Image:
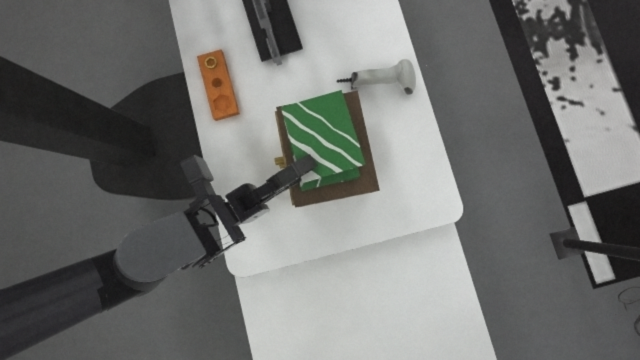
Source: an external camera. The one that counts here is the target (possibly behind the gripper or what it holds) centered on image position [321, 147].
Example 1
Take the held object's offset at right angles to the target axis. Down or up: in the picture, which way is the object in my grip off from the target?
up
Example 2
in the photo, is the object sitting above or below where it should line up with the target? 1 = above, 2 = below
1
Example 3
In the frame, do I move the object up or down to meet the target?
down
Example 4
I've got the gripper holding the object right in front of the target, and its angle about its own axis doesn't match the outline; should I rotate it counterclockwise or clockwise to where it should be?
Rotate it 2° clockwise.
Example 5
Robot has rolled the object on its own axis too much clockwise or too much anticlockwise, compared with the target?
anticlockwise
